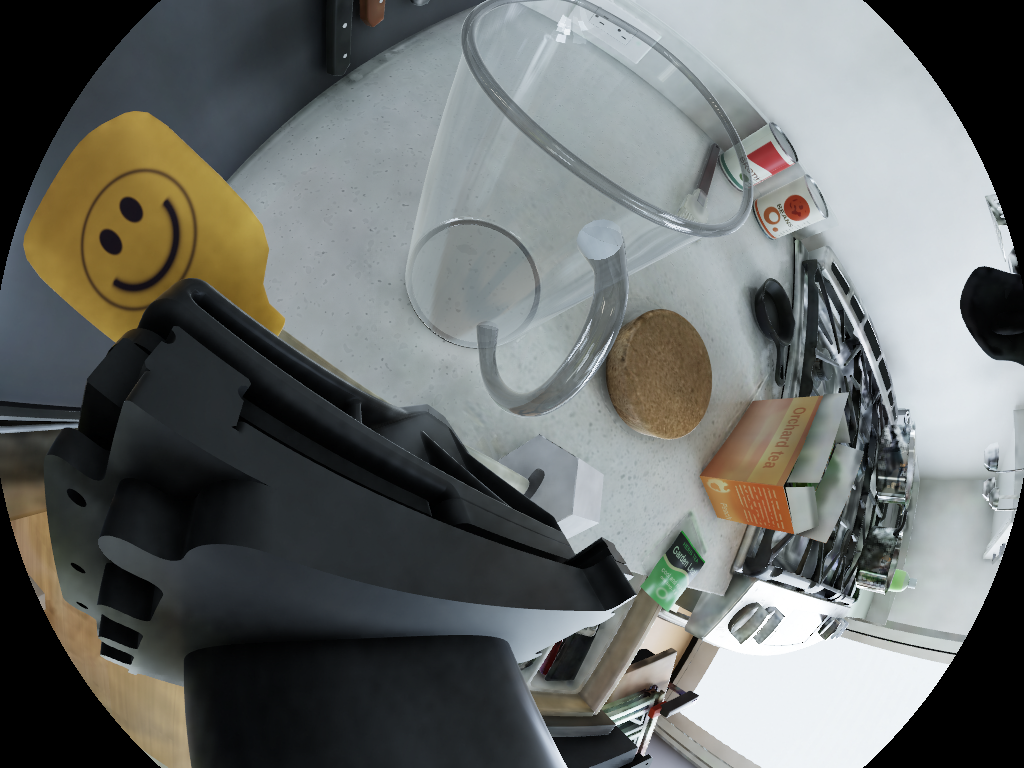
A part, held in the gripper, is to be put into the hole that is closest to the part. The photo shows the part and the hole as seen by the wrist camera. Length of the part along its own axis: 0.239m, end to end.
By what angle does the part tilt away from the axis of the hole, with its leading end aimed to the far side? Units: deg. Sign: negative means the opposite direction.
1

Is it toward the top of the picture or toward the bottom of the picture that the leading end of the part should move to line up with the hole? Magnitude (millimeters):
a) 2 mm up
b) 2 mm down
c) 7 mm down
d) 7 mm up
d

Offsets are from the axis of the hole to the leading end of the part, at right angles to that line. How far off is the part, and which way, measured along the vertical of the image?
7 mm toward the bottom

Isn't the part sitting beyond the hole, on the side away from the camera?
No

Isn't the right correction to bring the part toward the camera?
No

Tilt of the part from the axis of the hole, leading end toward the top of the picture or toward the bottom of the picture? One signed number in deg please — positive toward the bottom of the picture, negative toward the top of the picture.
4

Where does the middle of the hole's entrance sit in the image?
(532,484)

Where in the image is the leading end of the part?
(520,493)

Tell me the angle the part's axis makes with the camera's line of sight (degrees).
33°

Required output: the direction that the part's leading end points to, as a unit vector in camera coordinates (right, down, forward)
[0.50, 0.49, 0.71]

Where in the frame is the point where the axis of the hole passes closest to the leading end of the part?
(523,481)

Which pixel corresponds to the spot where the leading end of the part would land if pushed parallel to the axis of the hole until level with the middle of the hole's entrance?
(529,496)

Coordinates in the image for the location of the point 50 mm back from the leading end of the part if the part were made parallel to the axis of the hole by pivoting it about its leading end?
(461,470)
